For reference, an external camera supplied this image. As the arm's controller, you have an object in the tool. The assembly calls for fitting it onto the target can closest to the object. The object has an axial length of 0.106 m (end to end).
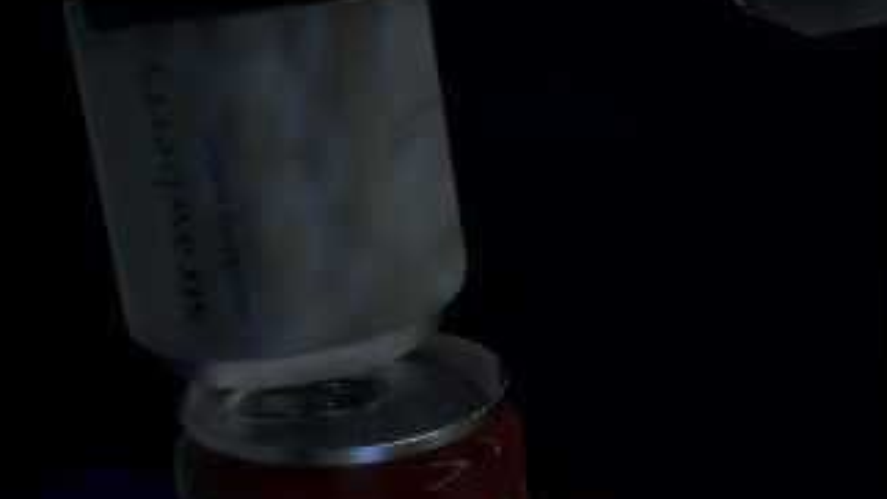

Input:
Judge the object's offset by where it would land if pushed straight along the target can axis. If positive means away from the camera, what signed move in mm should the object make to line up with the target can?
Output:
-15.0 mm
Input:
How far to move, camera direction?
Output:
15.0 mm toward the camera.
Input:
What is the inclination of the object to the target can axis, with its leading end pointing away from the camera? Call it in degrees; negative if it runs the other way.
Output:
-3
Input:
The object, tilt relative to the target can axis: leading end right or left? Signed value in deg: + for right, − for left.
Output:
5
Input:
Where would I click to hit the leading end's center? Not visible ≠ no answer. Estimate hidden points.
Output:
(306, 340)
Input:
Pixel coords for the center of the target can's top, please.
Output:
(345, 383)
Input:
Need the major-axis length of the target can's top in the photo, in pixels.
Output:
328 px
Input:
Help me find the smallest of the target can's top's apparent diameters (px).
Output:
122 px
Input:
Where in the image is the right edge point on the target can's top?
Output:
(509, 369)
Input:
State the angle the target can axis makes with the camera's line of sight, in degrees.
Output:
68°
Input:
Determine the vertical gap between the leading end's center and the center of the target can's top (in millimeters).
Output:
2.5 mm
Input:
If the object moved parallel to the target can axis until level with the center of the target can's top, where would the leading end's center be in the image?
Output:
(307, 354)
